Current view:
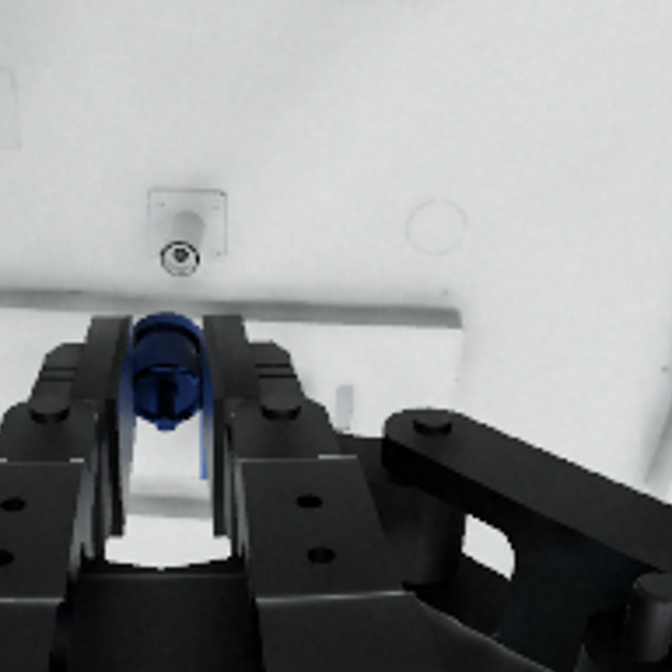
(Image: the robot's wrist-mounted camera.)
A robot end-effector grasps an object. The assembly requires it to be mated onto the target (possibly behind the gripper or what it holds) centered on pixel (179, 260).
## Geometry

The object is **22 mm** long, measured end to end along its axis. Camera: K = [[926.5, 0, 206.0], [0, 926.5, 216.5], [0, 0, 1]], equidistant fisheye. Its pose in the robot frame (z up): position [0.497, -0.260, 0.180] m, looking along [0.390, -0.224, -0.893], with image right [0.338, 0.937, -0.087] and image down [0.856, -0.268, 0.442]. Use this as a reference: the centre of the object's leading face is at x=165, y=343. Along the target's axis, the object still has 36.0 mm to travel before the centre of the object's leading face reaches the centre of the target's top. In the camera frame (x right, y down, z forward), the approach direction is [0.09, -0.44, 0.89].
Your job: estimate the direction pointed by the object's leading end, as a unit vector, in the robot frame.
[-0.07, -0.10, -0.99]
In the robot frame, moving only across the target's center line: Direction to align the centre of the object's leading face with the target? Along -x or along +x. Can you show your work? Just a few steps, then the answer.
Move right ≈ -1.0 mm, along [0.53, 0.85, 0.00]
Move to the far side ≈ 3.1 mm, along [0.85, -0.53, 0.00]
x: -1.0 × 0.53 + 3.1 × 0.85 = 2.1 mm
Final answer: +x
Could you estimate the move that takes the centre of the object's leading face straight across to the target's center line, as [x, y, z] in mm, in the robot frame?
[2.1, -2.5, 0.0]
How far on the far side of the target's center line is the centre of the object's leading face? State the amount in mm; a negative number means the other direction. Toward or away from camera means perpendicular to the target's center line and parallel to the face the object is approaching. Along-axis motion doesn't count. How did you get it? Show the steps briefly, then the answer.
Leading end at x=165, y=343, target at x=179, y=260
Gap along the axis ≈ 36.0 mm
Pushed straight on, it lands at x=186, y=248
Its miss has a component of 12.8 px to the near side
Scale that way ≈ 4.1 px/mm
Offset = 12.8 / 4.1 = 3.1 mm
Final answer: -3.1
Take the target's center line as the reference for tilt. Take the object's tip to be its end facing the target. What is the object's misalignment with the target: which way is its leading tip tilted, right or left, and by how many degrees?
Left, 7 degrees
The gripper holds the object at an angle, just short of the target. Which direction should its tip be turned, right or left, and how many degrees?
Right, 7 degrees
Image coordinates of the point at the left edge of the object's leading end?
x=125, y=337
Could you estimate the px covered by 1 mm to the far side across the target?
4.1
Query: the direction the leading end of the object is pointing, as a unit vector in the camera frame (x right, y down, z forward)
[-0.03, -0.47, 0.88]
